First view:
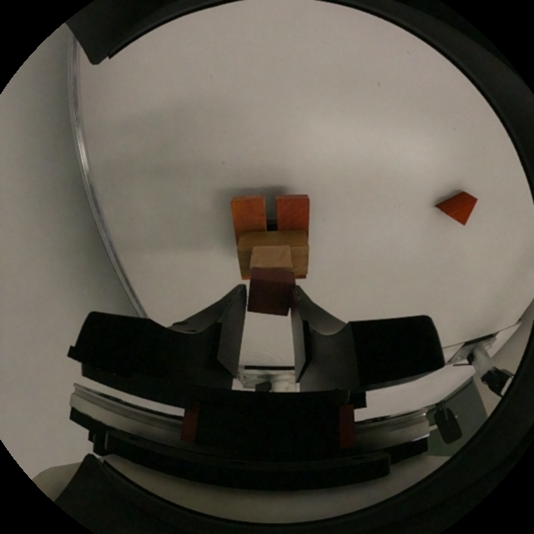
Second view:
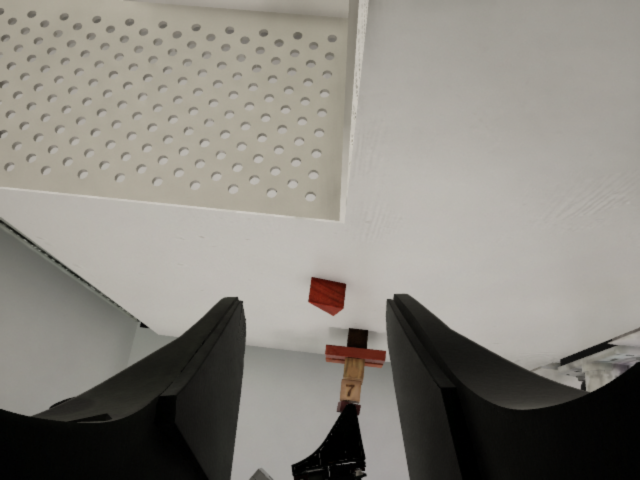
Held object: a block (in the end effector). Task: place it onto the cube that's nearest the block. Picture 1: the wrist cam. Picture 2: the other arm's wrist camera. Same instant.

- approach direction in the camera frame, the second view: [0.12, -0.92, 0.37]
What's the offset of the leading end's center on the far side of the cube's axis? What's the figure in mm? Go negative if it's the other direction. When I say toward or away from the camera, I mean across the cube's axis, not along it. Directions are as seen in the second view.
0.6
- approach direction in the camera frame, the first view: [0.03, -0.59, 0.81]
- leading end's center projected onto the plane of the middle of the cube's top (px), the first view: (270, 283)
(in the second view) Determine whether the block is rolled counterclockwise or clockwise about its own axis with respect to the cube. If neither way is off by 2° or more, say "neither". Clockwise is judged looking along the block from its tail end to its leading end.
clockwise
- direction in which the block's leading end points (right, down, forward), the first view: [0.04, -0.52, 0.85]
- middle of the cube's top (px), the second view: (349, 401)
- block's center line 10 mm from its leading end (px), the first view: (270, 294)
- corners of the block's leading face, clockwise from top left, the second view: (338, 401), (341, 400), (361, 405), (357, 406)
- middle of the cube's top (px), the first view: (271, 283)
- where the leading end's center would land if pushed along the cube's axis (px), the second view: (349, 401)
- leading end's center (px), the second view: (349, 403)
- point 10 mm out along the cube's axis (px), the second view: (348, 408)
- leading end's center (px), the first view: (270, 286)
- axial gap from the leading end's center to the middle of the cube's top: 2.4 mm
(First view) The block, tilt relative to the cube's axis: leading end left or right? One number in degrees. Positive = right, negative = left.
1
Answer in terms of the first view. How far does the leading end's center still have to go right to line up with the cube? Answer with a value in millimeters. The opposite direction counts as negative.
0.6
